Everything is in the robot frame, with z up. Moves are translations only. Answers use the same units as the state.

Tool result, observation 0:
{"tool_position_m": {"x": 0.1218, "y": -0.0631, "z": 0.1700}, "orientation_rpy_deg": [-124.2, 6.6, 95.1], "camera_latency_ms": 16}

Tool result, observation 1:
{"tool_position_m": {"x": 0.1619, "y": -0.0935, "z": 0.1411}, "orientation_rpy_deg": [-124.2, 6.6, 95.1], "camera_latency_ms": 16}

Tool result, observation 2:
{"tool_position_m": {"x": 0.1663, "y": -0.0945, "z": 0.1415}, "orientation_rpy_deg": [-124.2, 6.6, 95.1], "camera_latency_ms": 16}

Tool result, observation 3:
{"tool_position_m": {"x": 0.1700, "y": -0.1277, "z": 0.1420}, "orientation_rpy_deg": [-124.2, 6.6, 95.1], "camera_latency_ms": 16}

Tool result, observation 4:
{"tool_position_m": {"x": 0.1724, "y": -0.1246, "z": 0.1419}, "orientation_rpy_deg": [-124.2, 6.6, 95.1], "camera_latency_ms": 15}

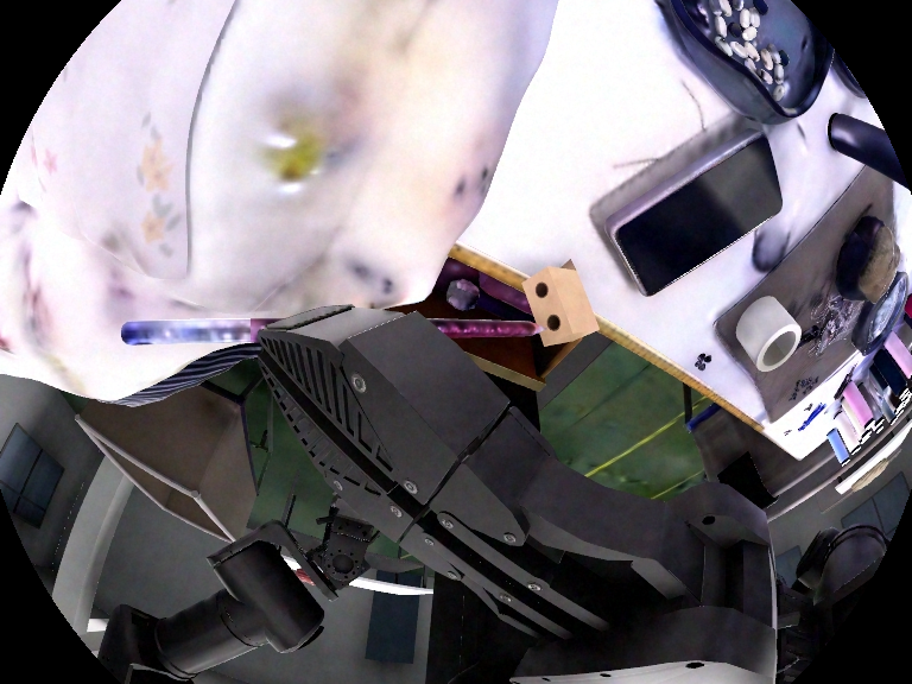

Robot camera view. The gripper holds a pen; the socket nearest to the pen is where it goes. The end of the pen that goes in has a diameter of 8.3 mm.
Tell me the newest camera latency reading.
15 ms
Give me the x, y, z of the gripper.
{"x": 0.1724, "y": -0.1246, "z": 0.1419}
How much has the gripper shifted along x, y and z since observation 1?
{"x": 0.0105, "y": -0.0311, "z": 0.0008}
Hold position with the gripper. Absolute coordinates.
{"x": 0.1724, "y": -0.1246, "z": 0.1419}
